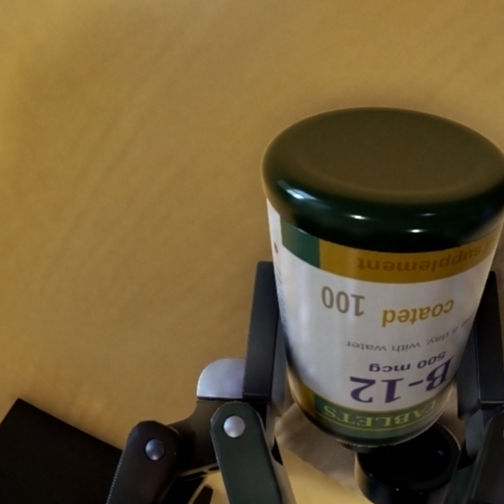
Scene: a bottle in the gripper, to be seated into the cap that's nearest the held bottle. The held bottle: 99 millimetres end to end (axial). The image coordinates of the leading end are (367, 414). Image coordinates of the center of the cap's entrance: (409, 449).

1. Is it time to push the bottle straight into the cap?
No. Tilt the bottle's back end 15 degrees further from the camera, pivoting on its leading end. Move the bottle 0.016 m to the right and 0.003 m nearer to the camera. Then slide it straight in.

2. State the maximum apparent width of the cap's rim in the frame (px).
84 px

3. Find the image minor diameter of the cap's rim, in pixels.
62 px

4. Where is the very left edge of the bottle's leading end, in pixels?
(324, 409)

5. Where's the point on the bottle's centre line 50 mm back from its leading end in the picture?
(375, 316)

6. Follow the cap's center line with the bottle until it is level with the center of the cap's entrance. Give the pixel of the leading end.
(366, 439)

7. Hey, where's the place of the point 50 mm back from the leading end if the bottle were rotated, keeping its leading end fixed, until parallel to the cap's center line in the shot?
(375, 288)
